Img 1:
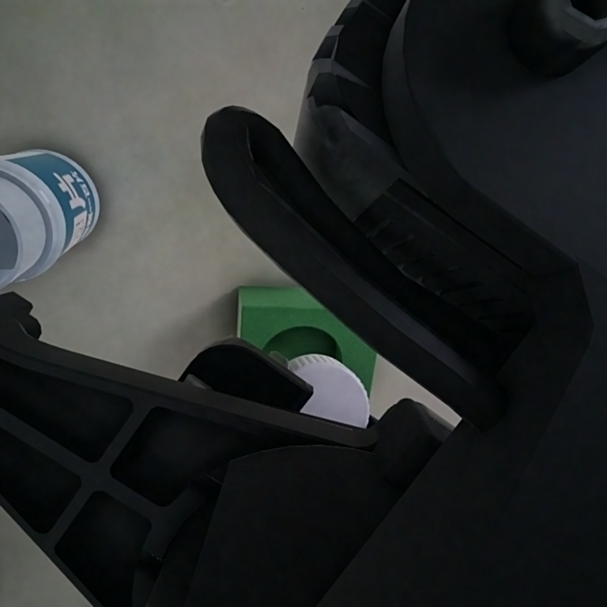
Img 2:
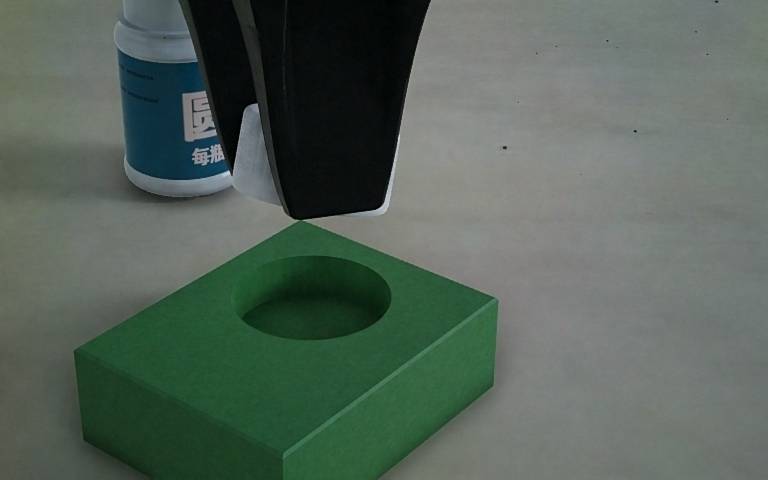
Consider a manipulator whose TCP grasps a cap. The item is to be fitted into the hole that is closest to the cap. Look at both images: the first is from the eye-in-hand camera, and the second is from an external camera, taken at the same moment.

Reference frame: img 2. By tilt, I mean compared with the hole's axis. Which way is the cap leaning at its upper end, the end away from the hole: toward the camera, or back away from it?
Back away from it
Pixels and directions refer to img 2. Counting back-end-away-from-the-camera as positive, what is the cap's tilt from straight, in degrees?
17.1 degrees
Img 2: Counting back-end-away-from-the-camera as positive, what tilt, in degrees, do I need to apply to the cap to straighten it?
-17.1 degrees
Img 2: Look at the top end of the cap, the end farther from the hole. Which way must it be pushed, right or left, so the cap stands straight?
Left
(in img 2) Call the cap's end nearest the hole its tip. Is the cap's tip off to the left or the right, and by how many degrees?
The left, 10.4°
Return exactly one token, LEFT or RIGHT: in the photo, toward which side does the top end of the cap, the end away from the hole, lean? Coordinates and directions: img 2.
RIGHT
